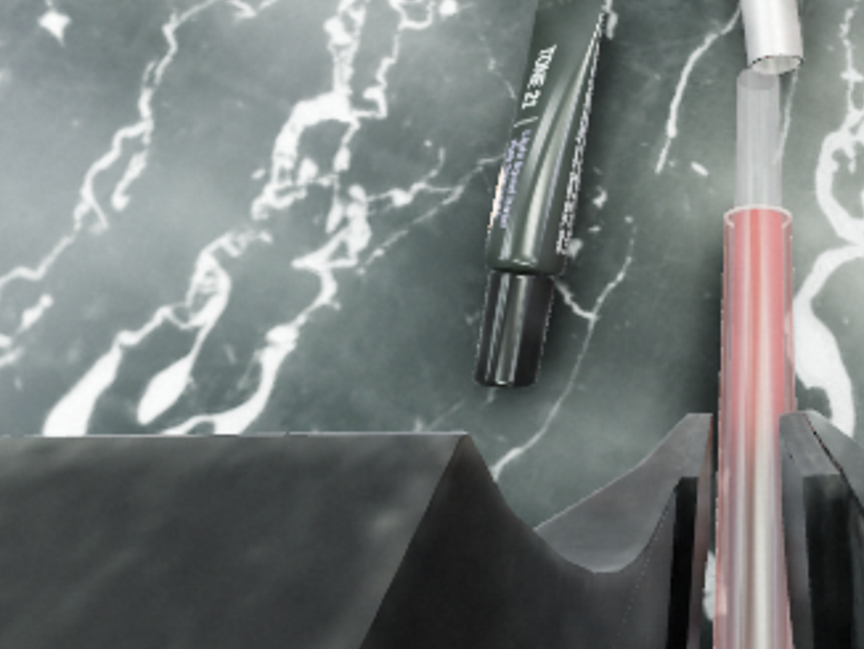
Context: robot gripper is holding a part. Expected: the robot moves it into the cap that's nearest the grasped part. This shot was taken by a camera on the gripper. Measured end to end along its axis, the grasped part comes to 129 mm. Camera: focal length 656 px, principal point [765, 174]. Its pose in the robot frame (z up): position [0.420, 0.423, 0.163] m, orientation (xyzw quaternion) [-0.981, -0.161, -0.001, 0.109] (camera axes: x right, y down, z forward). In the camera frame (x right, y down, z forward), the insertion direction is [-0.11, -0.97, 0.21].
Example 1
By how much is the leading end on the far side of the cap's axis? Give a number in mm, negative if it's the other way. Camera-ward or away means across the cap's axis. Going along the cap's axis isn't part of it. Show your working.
Leading end at [758, 79], cap at [776, 65]
Gap along the axis ≈ 4.0 mm
Pushed straight in, it lands at [756, 64]
Its miss has a component of 2.9 px closer to the camera
Scale that way ≈ 1.48 px/mm
Offset = 2.9 / 1.48 = 2.0 mm
=> -2.0
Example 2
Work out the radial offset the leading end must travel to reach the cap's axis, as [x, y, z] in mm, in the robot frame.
[4.5, 2.1, -1.5]
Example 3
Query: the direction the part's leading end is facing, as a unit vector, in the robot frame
[-0.30, 0.93, -0.22]
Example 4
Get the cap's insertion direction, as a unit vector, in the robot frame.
[-0.42, 0.91, 0.00]
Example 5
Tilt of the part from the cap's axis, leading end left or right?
Right
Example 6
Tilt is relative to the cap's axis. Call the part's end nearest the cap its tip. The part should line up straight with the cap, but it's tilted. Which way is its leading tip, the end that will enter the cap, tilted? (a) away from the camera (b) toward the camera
a
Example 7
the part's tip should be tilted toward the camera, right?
yes
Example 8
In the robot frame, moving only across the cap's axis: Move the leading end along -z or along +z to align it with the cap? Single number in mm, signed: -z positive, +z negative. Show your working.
Move right ≈ 4.8 mm, along [0.91, 0.41, 0.08]
Move farther from the camera ≈ 1.9 mm, along [0.07, 0.04, -1.00]
z: 4.8 × 0.08 + 1.9 × -1.0 = -1.5 mm
=> +1.5
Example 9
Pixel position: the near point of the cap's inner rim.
[775, 55]
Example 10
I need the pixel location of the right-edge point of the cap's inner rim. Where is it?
[799, 62]
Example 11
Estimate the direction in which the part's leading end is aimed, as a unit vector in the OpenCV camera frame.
[0.00, -0.90, 0.43]
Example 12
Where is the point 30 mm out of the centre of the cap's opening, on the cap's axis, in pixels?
[790, 180]
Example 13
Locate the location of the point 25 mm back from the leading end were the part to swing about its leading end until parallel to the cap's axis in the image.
[769, 177]
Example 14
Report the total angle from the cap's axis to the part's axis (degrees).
15
